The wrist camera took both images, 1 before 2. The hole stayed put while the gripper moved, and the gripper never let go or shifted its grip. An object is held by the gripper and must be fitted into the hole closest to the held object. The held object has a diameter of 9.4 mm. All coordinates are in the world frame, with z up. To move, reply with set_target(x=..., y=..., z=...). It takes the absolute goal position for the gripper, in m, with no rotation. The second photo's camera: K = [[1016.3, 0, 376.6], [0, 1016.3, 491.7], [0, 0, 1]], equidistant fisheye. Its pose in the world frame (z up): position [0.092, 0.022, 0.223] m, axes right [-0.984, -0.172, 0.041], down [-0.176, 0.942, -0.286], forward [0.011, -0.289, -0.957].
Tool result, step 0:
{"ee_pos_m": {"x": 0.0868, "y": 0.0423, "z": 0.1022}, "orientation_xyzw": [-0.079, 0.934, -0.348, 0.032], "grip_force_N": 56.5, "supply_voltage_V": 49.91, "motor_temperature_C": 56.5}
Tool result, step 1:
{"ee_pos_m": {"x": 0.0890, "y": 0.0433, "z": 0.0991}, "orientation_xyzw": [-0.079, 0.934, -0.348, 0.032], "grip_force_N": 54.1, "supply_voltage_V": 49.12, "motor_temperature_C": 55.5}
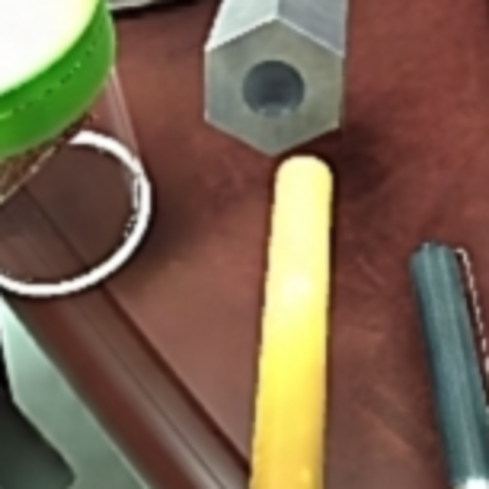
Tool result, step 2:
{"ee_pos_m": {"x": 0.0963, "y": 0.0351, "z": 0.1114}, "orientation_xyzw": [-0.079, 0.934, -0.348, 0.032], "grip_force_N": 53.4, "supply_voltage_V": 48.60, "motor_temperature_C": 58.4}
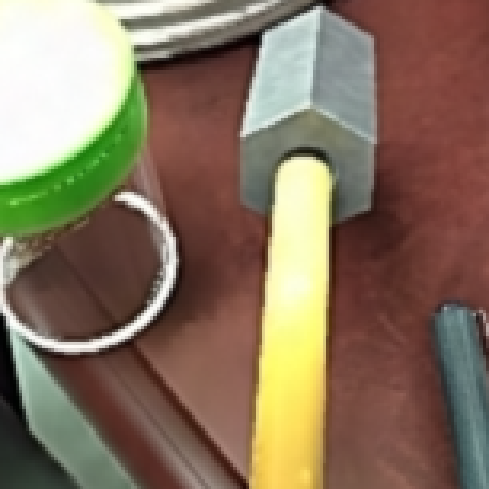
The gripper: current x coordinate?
0.0963 m
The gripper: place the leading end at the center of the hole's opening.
set_target(x=0.0963, y=0.0329, z=0.1098)
